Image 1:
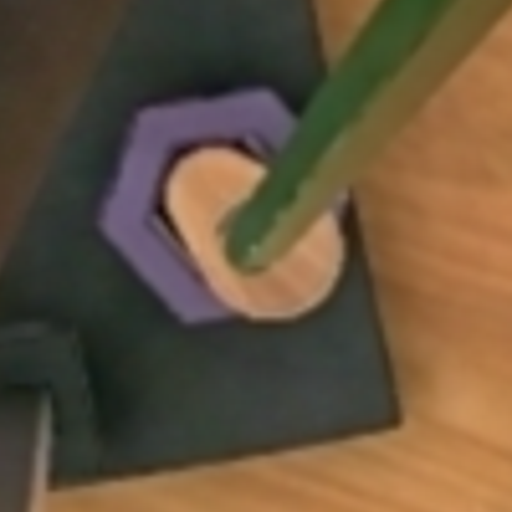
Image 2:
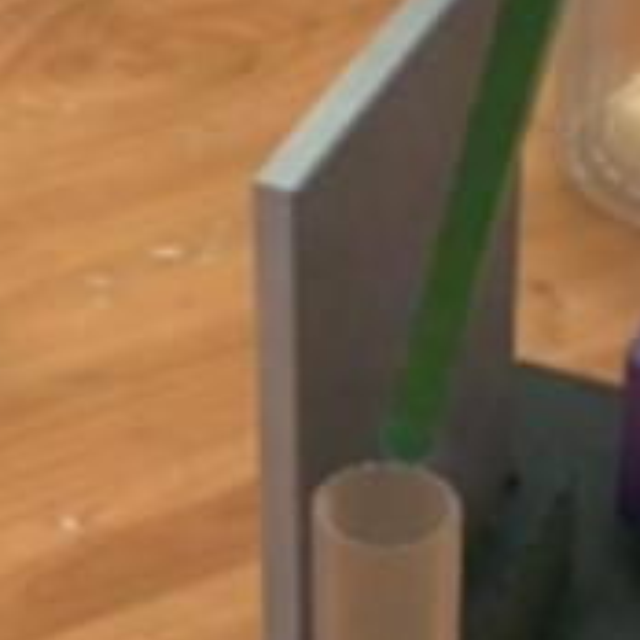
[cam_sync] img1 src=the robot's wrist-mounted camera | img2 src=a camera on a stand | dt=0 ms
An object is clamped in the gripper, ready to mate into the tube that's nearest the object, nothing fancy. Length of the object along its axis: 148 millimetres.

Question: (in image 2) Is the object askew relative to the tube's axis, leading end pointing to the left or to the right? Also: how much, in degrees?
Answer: Left, 10.5°

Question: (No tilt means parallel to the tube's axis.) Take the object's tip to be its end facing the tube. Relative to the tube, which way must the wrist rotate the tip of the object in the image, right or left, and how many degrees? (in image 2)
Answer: Right, 10.5 degrees

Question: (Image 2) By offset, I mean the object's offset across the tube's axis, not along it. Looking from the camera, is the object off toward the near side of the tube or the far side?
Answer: Far side

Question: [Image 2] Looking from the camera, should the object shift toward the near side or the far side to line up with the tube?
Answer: Near side

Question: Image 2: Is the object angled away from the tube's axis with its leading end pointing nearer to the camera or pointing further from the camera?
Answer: Further

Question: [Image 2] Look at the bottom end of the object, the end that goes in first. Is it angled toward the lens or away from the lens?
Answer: away

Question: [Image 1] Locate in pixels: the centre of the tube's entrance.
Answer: (271, 250)

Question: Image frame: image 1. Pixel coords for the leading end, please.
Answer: (246, 253)

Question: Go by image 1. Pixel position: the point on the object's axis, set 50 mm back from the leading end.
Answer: (336, 139)

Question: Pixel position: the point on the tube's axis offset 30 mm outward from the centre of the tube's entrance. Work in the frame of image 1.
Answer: (310, 287)

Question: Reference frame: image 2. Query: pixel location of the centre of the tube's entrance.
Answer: (386, 505)

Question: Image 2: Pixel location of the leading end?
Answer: (403, 456)

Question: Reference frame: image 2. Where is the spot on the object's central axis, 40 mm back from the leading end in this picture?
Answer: (503, 105)

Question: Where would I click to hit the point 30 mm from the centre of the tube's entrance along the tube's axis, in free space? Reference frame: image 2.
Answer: (388, 208)

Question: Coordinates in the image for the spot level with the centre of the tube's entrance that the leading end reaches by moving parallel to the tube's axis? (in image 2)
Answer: (403, 491)

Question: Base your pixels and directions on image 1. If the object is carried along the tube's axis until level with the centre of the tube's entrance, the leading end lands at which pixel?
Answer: (243, 249)
